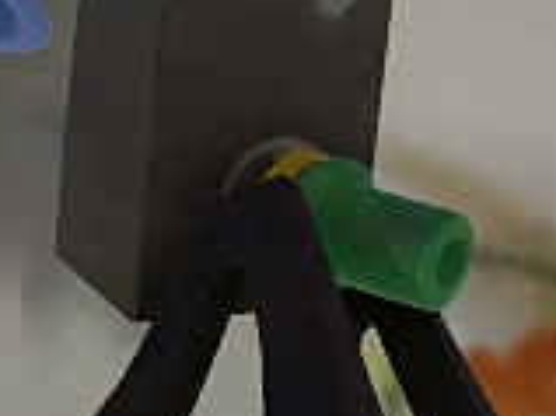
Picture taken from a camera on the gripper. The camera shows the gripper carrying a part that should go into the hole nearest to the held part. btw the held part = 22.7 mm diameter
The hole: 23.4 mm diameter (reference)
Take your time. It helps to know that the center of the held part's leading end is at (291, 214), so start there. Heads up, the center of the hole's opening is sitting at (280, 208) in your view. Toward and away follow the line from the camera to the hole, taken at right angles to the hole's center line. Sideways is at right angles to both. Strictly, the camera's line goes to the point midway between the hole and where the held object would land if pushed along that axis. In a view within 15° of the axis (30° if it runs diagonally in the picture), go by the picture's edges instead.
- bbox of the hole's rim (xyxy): [224, 146, 331, 268]
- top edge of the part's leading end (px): (313, 152)
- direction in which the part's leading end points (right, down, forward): [-0.75, -0.10, 0.65]
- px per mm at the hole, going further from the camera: 4.4
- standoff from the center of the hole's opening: 11.8 mm
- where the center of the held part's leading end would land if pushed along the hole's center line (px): (255, 199)
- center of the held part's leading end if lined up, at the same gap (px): (317, 223)
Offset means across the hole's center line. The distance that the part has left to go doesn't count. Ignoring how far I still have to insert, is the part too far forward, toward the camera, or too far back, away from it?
It's too far forward.
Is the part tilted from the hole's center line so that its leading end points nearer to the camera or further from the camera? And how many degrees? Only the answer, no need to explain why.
nearer, 14.7 deg
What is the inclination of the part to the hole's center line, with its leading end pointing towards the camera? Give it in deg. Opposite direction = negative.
+14.7
